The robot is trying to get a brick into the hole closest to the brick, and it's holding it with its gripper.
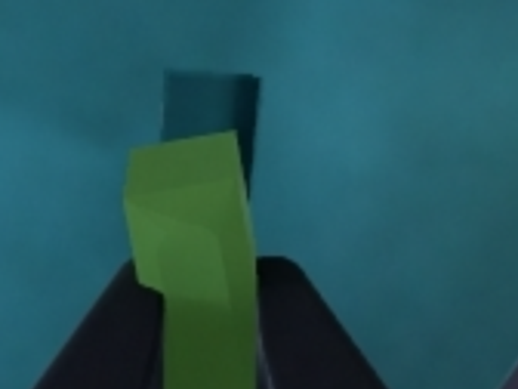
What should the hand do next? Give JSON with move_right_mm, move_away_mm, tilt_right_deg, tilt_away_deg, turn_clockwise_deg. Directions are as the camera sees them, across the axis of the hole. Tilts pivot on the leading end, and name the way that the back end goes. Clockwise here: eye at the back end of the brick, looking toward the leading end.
{"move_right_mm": 0.1, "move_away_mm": 0.3, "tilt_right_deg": -1, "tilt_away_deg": -2, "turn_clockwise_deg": 15}

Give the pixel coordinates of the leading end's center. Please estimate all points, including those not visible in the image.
[201, 241]

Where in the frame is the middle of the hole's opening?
[206, 166]

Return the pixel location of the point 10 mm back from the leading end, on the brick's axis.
[200, 301]

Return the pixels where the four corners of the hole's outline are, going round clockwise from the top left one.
[164, 68], [263, 76], [247, 263], [149, 256]

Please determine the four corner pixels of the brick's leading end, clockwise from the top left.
[130, 148], [235, 130], [271, 333], [168, 351]

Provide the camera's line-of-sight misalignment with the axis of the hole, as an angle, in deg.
19°

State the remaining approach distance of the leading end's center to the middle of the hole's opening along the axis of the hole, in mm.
17.8 mm

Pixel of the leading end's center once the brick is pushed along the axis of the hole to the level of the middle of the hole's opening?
[205, 162]

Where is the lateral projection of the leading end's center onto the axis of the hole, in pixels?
[202, 246]

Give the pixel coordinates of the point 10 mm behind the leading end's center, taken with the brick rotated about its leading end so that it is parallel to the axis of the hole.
[198, 297]
